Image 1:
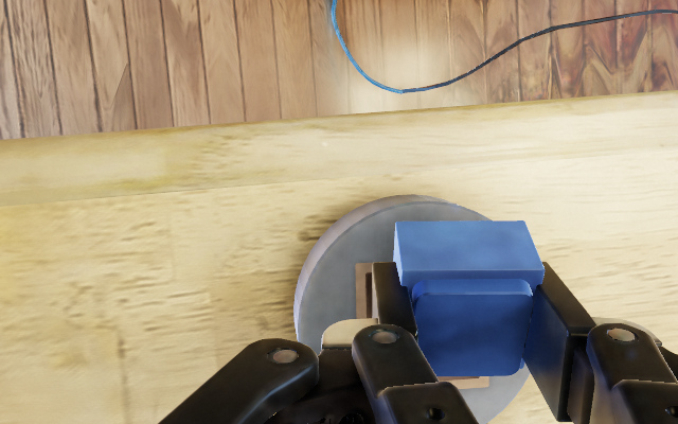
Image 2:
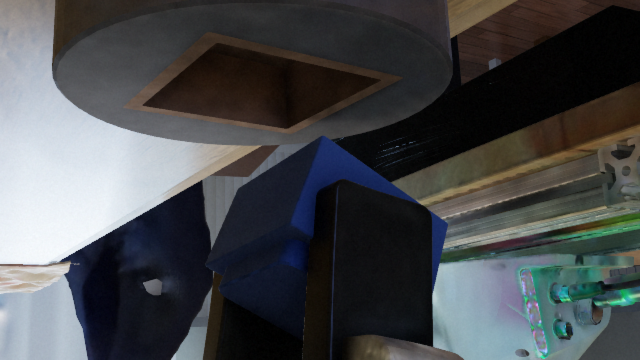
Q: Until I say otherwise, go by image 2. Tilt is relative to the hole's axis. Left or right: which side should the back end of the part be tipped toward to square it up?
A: Right

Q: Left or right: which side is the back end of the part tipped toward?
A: Left

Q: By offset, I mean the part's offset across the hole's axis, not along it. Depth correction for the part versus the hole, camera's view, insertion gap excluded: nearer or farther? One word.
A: nearer

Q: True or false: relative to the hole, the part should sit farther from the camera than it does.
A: False

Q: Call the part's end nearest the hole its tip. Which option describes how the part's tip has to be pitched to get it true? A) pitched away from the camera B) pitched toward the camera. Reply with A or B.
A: B

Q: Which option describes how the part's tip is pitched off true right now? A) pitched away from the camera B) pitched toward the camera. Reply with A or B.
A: A

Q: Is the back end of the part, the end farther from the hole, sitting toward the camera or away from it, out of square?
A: Toward the camera

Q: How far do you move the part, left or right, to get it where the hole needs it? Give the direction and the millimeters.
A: 15 mm left

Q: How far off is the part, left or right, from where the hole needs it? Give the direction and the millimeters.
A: 15 mm right

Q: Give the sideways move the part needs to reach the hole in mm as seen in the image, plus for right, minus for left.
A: -15 mm
